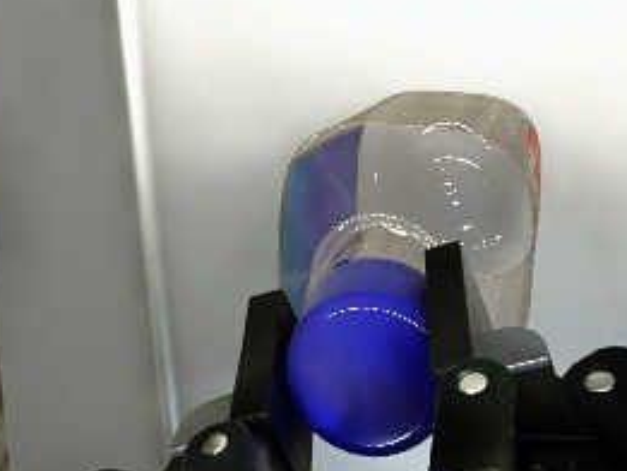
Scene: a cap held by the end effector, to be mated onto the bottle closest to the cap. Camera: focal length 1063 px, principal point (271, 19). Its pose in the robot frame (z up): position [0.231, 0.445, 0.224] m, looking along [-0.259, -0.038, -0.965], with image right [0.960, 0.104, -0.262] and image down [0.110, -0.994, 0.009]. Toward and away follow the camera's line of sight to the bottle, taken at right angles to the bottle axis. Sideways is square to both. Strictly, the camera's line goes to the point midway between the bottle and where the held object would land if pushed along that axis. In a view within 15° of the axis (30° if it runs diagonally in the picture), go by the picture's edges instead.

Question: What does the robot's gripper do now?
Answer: Swing the cap's tail end 6.0 deg to the left, pivoting on its leading end. Shift the cap 4.9 mm to the left. Then guide it straight on.

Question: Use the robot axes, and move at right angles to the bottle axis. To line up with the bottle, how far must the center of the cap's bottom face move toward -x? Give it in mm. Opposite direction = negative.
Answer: 4.3

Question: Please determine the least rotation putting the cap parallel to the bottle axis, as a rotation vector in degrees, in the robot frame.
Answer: [-4, -5, 0]

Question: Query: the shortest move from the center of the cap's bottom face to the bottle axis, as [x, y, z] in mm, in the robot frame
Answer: [-4.3, 2.4, 0.0]

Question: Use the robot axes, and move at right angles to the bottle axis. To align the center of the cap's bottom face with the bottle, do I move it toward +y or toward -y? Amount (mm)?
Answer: 2.4 mm +y

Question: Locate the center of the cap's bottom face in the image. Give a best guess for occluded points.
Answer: (378, 334)

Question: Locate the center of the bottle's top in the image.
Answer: (364, 309)

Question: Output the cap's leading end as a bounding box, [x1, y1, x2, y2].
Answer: [300, 257, 458, 411]

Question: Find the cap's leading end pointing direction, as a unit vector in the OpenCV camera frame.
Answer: [0.18, -0.08, 0.98]

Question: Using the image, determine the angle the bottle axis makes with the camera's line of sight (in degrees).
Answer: 18.7

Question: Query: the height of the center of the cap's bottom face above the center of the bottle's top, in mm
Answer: 6.8

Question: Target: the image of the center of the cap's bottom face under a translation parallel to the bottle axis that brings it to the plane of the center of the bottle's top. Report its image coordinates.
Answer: (383, 324)

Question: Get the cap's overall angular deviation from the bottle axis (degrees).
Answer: 6.2
